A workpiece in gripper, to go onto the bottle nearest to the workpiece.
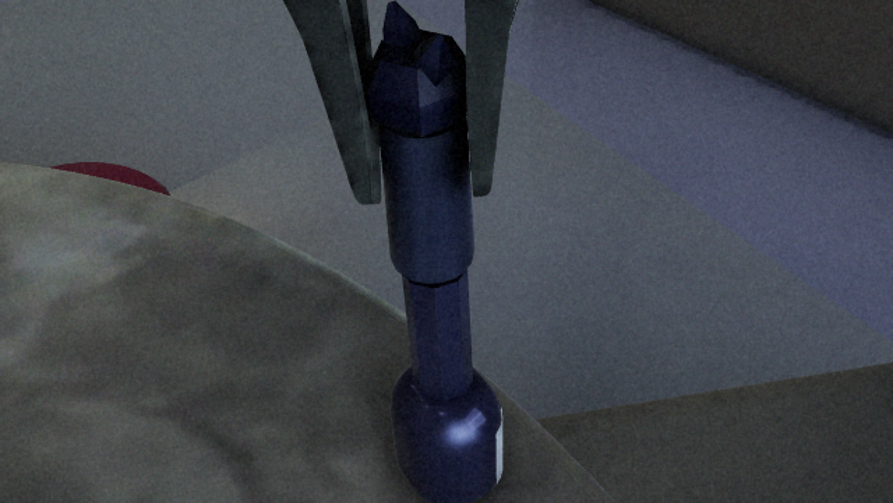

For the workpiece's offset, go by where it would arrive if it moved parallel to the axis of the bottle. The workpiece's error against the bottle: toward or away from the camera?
Away
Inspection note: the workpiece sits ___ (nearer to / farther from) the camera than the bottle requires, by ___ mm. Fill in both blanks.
Farther from, 3.3 mm
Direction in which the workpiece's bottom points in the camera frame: [0.04, 0.72, 0.69]
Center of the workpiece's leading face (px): [432, 253]
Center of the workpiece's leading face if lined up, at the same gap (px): [433, 261]
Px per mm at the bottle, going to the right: 4.1
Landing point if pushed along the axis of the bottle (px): [433, 260]
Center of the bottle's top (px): [434, 268]
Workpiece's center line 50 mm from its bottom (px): [418, 71]
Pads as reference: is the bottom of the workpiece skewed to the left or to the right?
Left
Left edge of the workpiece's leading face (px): [390, 256]
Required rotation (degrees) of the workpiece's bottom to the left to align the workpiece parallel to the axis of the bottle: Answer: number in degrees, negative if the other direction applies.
0
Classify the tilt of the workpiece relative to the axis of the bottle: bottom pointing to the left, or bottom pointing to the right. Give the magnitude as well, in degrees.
0°
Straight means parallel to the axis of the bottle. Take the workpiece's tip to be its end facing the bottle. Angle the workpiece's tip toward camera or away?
toward
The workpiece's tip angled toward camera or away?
away
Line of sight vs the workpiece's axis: 46°
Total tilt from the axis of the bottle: 10°
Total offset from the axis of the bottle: 0.0033 m
